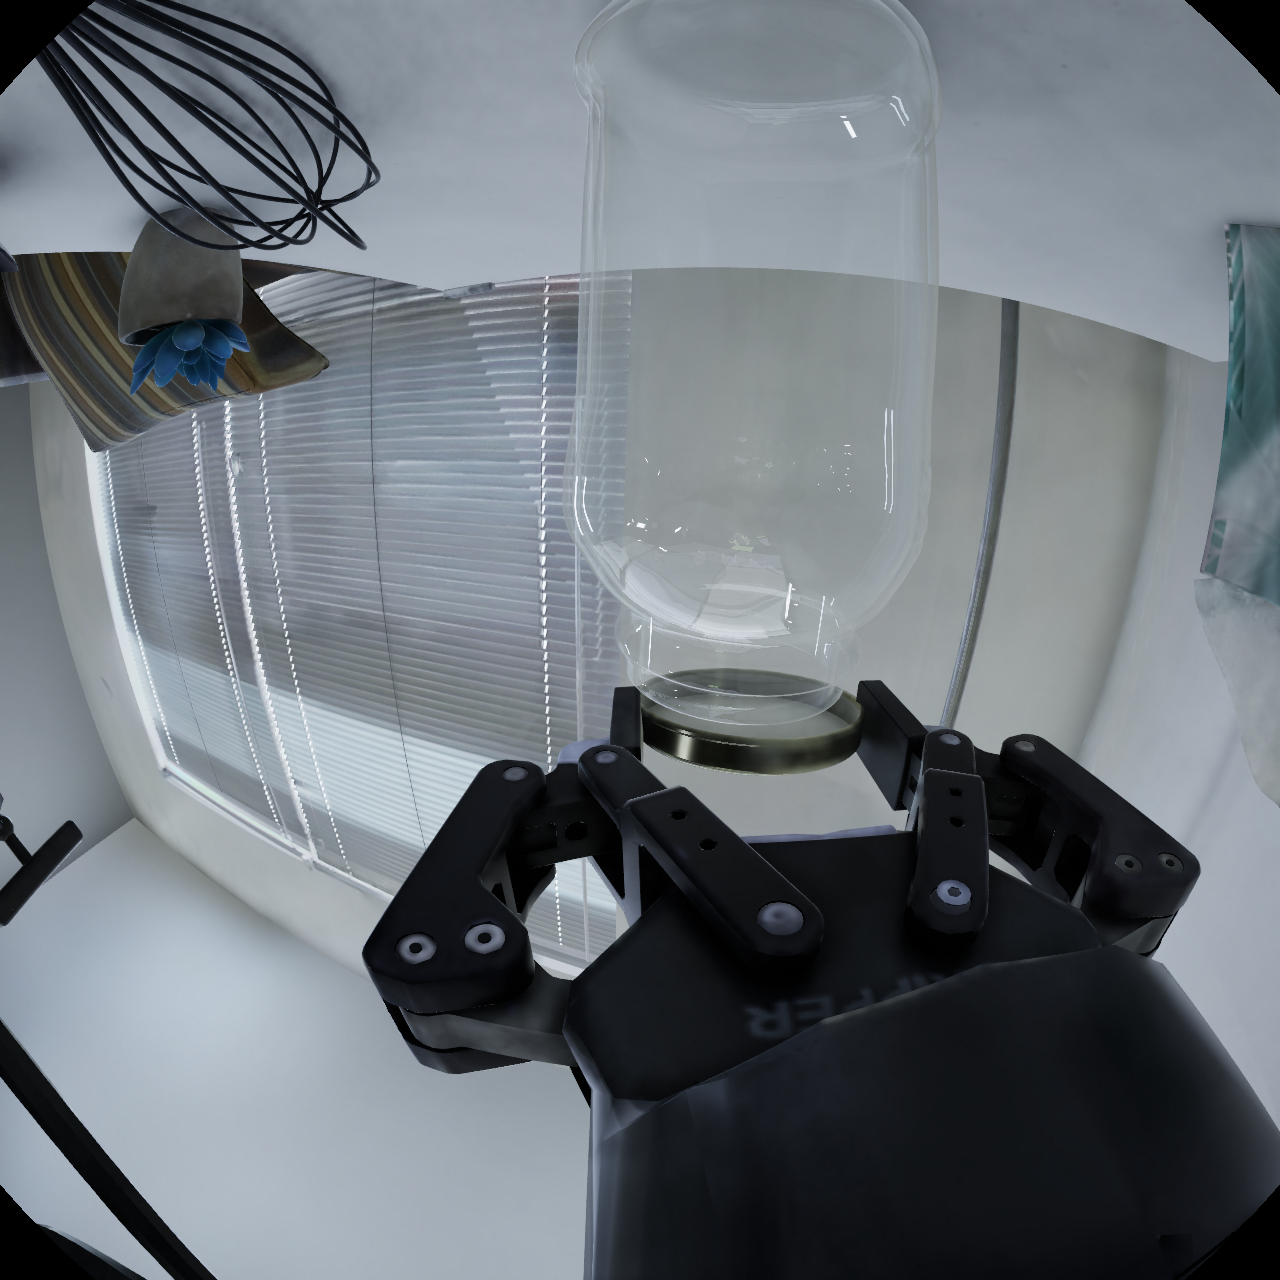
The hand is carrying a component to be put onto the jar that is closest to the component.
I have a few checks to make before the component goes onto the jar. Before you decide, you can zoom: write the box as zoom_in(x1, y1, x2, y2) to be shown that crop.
zoom_in(490, 450, 930, 890)
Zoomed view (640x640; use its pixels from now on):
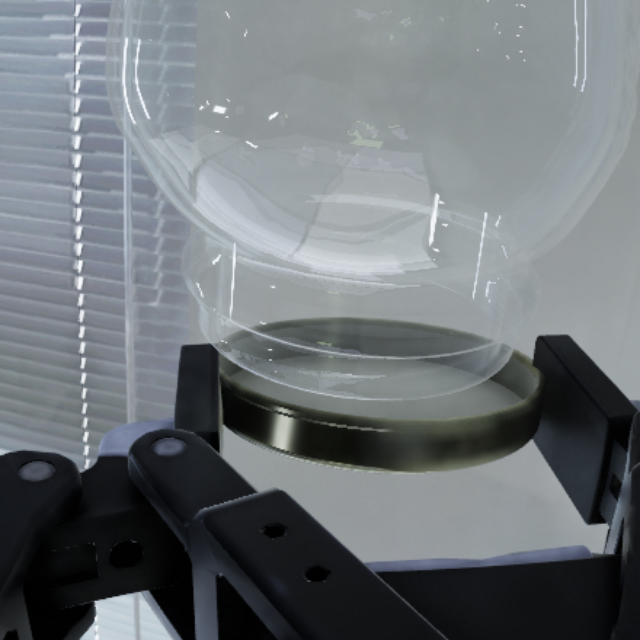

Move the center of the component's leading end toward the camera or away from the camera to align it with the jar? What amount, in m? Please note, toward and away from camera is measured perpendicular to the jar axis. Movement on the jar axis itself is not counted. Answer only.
Toward, 0.0100 m

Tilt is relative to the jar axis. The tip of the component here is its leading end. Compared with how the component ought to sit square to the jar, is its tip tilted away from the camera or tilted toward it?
Away from the camera

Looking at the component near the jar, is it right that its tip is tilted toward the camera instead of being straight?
No

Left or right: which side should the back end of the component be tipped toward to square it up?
Left

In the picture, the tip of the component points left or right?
left

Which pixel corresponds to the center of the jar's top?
(356, 321)

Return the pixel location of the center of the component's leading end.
(378, 359)

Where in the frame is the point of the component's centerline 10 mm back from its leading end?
(374, 406)

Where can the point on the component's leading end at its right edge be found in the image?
(544, 370)

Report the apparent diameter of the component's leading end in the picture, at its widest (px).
338 px

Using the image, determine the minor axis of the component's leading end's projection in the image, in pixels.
102 px

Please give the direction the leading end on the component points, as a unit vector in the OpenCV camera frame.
[0.03, -0.98, -0.21]

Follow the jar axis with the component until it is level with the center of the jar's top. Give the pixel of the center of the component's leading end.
(385, 302)

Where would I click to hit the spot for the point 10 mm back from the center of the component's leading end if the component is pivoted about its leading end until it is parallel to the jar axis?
(372, 402)

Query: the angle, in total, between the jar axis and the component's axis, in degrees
11°
